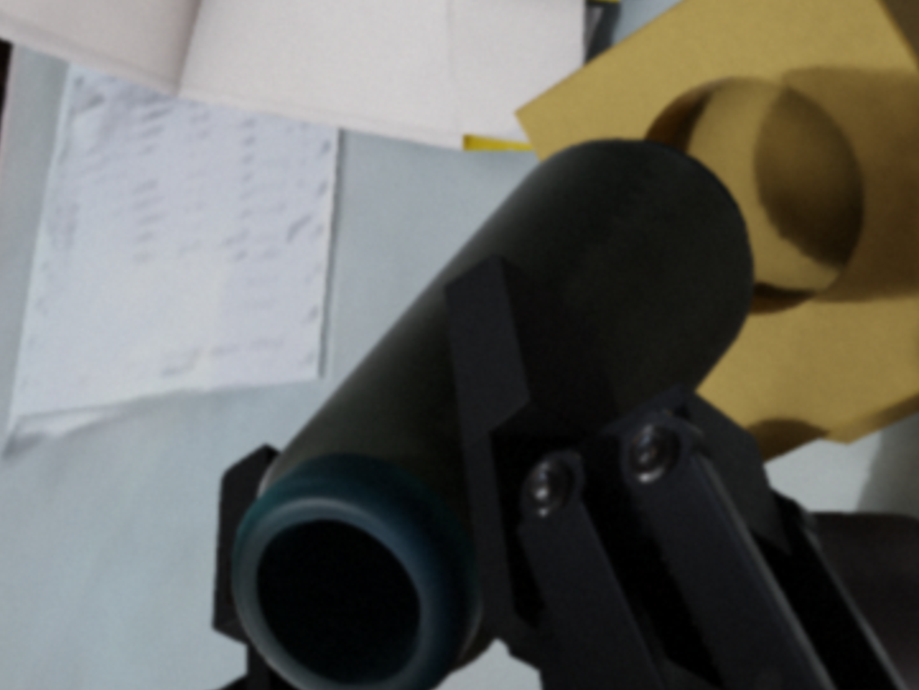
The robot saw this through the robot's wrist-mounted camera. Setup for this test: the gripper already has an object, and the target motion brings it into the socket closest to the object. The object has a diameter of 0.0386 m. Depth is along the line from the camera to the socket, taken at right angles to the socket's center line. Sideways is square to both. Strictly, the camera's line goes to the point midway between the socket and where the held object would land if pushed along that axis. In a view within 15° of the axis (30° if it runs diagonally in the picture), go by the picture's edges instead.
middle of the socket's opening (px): (743, 196)
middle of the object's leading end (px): (636, 249)
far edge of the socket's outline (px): (640, 235)
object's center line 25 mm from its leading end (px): (591, 301)
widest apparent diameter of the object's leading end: 229 px
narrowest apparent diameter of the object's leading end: 209 px
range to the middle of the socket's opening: 26.5 cm
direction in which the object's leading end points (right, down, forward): [0.38, -0.23, 0.90]
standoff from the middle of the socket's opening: 38 mm
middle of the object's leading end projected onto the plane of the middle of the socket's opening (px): (725, 214)
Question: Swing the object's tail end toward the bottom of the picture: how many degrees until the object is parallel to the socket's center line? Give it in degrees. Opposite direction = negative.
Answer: -10.4
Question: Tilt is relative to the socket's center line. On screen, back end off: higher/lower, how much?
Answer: Lower, 10.4°
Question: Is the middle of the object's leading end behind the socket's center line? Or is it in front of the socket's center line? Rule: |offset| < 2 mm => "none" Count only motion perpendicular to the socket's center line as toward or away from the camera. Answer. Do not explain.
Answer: behind
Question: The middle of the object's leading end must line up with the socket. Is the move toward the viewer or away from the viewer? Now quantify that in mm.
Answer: 4 mm toward
